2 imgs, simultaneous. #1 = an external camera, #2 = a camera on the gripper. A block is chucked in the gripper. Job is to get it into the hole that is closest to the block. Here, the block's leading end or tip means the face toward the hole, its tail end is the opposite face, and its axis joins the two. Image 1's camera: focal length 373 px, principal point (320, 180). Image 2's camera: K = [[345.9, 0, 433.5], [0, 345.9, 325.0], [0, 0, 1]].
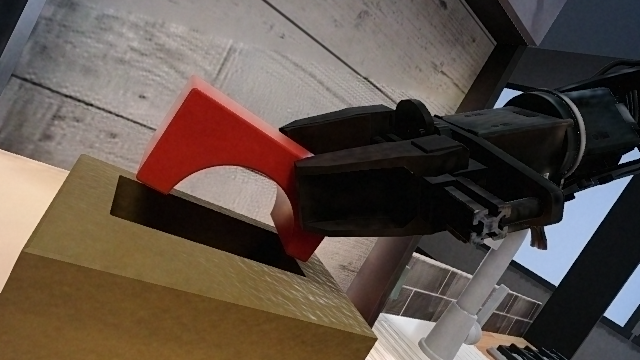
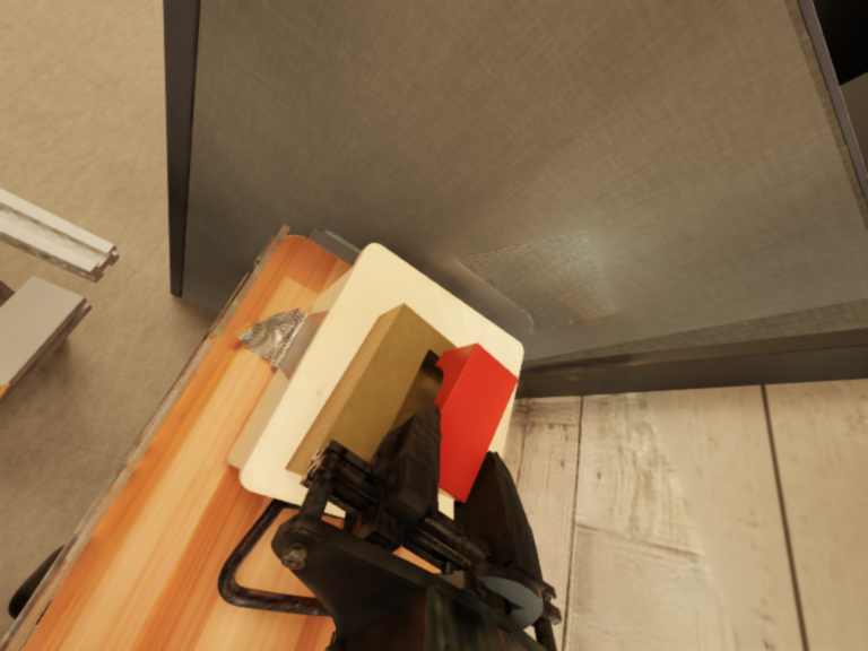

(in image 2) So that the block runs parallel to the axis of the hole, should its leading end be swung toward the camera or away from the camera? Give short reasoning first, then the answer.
If it were straight, the block would be seen about 36° from end-on
It's seen about 30° from end-on
Its tail end leans 36 - 30 = 6° toward the camera, so its leading end points away from the camera
So: Toward
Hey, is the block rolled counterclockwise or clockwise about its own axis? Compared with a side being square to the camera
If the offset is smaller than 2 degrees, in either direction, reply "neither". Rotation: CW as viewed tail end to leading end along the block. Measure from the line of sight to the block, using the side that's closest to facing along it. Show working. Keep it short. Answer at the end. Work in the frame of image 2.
Across its leading end, its midline runs from (405, 474) to (462, 367)
Square to the camera, that would run from (433, 482) to (438, 356)
So it's rolled about 29° clockwise
So: Clockwise
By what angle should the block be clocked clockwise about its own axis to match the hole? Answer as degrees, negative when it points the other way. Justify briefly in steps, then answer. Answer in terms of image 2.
Across its leading end, its midline runs from (405, 474) to (462, 367)
Matched to the hole, that would run from (407, 476) to (460, 365)
So it's rolled about 3° clockwise
So: -3
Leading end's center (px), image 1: (226, 207)
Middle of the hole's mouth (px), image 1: (214, 226)
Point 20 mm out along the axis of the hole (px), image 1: (242, 176)
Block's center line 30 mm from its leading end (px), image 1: (277, 134)
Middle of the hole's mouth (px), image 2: (427, 416)
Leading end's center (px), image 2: (436, 416)
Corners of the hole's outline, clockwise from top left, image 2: (429, 348), (469, 380), (425, 494), (372, 463)
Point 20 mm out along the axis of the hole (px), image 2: (451, 416)
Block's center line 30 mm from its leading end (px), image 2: (471, 418)
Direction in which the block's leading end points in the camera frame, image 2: [-0.50, 0.20, 0.85]
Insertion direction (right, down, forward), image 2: [-0.59, 0.22, 0.78]
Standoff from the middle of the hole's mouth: 8.1 mm
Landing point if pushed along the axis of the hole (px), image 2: (426, 416)
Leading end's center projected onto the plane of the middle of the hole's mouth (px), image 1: (215, 227)
